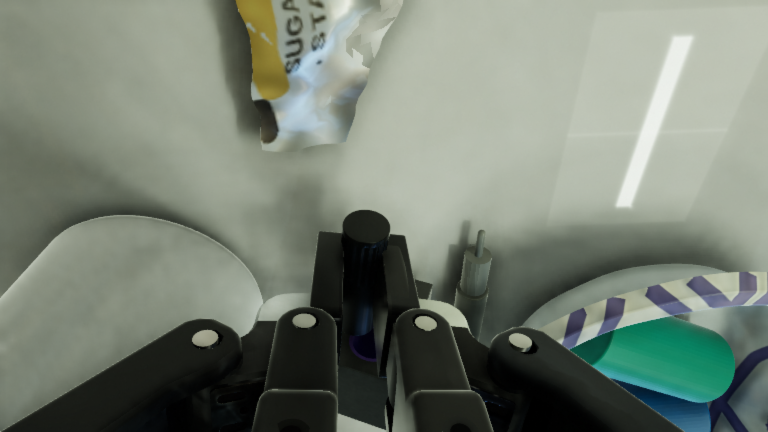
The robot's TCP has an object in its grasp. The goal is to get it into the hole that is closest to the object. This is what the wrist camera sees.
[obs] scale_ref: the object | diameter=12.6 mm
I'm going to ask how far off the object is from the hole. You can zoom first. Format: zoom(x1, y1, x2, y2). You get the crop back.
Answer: zoom(290, 200, 470, 380)
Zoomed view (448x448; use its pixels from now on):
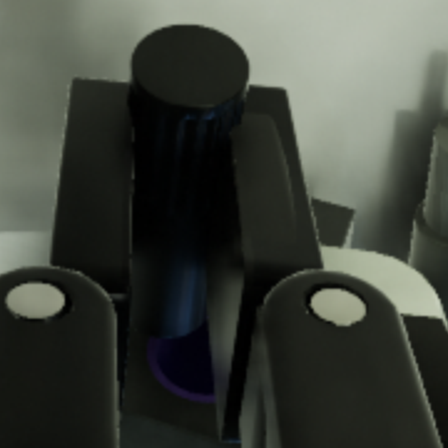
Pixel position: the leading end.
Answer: (164, 297)
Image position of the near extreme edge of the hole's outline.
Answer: (206, 394)
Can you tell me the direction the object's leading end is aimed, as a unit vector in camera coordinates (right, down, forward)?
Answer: [-0.11, 0.73, 0.68]
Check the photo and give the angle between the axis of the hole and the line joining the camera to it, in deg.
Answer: 37
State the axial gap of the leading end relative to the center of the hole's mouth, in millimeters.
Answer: 4.6
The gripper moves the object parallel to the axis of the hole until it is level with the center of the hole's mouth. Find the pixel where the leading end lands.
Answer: (163, 319)
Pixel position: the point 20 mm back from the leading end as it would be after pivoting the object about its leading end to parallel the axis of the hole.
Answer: (166, 188)
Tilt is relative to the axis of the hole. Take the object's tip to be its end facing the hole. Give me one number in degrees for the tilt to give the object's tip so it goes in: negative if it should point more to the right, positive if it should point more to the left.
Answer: -3°
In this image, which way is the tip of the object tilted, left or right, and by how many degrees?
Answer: Left, 3 degrees
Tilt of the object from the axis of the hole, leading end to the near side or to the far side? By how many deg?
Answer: 4° to the far side
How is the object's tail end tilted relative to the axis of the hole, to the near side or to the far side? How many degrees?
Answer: 4° to the near side
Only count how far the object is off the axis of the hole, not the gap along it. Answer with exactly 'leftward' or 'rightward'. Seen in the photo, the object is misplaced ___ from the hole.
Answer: leftward
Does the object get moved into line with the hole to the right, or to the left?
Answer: right
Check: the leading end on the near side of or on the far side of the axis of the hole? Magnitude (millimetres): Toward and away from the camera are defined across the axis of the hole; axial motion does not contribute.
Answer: 4.6 mm to the far side
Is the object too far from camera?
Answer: Yes
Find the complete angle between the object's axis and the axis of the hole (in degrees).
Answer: 5
